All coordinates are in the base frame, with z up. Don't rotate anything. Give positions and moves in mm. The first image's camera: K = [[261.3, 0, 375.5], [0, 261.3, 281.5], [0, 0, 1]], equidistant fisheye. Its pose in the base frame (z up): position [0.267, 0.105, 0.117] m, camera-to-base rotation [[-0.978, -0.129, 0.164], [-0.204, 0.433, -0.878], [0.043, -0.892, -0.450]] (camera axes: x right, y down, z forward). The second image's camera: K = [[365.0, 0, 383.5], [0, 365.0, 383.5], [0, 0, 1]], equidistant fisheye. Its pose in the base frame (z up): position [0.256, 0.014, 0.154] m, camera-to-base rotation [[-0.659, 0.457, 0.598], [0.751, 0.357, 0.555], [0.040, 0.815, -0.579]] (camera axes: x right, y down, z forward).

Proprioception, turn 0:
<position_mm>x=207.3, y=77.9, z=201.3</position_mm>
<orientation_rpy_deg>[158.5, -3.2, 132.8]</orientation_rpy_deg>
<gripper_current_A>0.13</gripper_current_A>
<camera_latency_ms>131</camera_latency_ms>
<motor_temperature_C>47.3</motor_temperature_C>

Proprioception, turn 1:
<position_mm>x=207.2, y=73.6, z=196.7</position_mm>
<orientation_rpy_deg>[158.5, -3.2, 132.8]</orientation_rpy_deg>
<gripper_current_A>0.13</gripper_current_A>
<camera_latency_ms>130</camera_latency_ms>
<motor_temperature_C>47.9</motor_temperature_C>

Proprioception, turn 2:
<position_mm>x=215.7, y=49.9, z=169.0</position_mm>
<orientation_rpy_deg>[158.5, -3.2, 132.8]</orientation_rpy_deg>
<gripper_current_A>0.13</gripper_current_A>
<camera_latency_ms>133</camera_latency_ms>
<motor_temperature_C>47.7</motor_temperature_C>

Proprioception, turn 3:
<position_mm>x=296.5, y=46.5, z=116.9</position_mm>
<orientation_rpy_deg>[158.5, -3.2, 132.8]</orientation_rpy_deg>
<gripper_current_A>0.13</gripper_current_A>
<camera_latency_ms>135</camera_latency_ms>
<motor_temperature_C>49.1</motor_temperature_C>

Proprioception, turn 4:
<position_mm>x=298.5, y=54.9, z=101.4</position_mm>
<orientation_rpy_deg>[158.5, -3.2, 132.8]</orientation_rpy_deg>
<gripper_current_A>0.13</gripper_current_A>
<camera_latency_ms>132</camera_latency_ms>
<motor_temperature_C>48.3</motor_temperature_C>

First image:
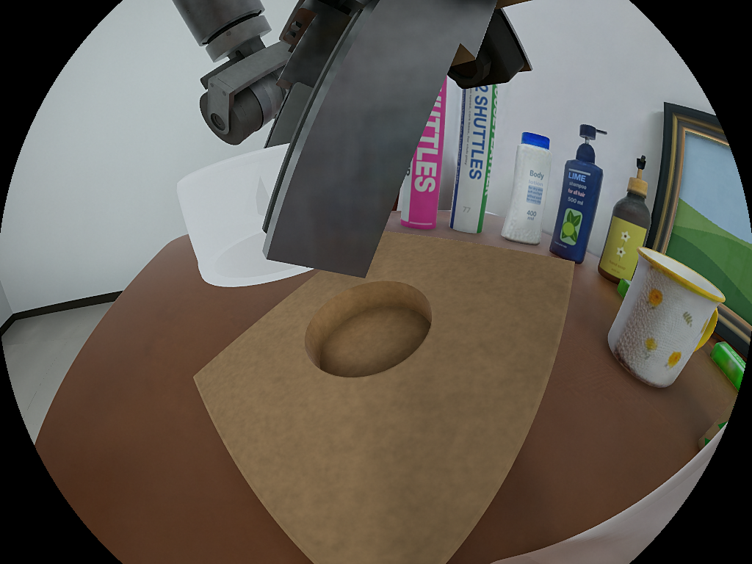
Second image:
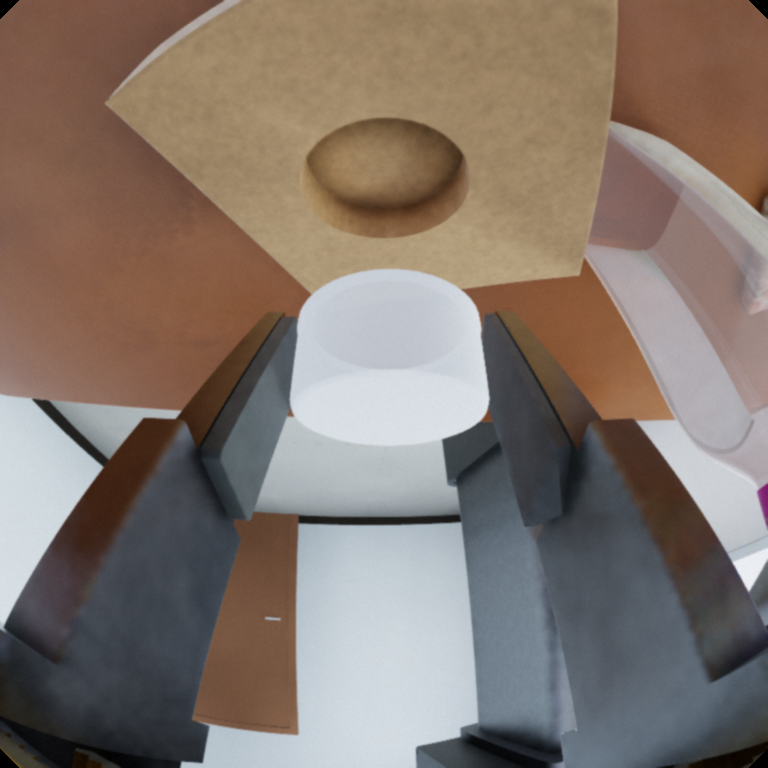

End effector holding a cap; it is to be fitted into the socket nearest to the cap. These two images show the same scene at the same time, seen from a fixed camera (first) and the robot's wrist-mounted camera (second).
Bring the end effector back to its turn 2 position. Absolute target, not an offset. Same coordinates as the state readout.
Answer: x=215.7, y=49.9, z=169.0

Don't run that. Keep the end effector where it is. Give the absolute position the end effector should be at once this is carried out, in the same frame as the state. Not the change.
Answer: x=298.5, y=54.9, z=101.4

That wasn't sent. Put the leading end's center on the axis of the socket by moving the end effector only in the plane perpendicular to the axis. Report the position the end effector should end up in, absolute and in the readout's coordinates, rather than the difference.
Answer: x=290.8, y=47.3, z=105.2
